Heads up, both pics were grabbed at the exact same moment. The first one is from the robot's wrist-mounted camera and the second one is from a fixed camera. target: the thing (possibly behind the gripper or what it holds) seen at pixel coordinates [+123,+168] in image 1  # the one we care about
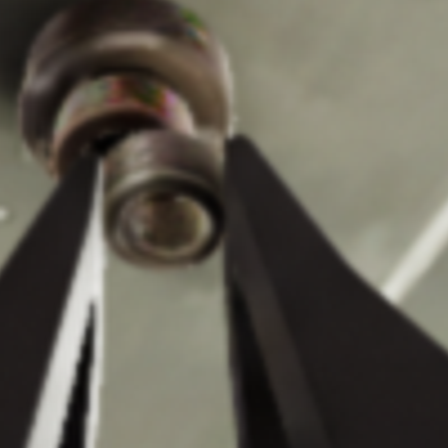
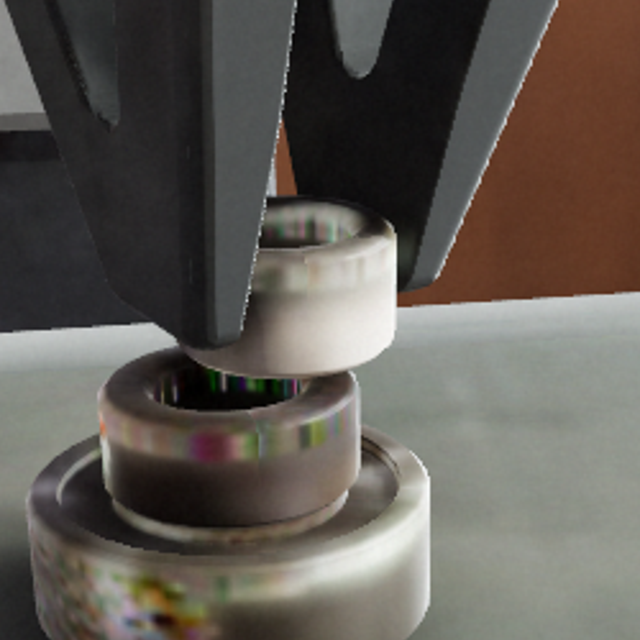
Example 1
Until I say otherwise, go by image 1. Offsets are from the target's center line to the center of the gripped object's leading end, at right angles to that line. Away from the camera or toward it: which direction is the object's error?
Toward the camera.
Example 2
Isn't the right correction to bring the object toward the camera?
No
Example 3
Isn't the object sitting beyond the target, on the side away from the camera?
No
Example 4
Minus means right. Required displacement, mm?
5 mm
